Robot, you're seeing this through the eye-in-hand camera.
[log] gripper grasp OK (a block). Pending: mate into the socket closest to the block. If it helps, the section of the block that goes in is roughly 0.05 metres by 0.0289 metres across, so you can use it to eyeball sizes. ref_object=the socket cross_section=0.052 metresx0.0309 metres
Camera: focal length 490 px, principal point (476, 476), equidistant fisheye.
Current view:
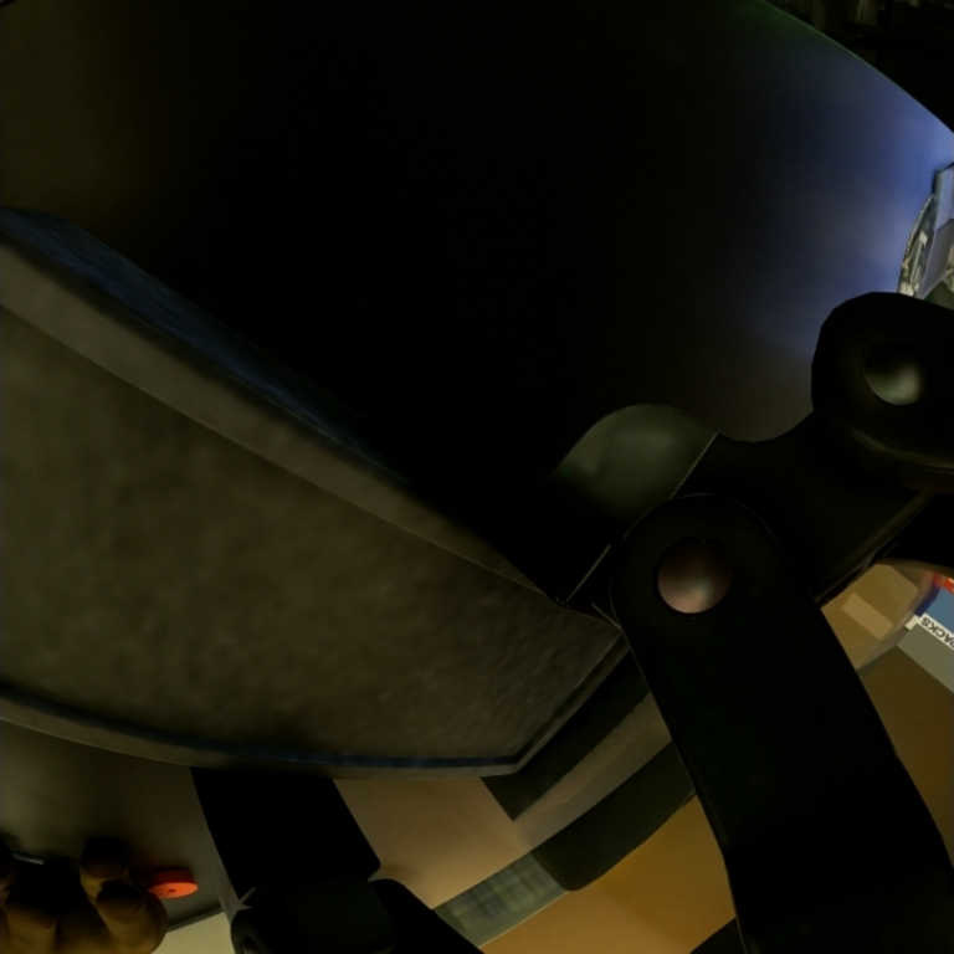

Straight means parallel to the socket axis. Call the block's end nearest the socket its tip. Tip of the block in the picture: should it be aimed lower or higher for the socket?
higher
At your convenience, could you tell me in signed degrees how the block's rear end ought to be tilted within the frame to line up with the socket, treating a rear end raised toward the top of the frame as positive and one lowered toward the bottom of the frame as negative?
-1.9°
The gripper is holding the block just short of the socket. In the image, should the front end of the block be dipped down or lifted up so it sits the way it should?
up
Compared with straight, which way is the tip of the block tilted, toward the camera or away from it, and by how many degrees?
Toward the camera, 4.3°
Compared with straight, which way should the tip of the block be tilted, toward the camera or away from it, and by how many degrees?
Away from the camera, 4.3°
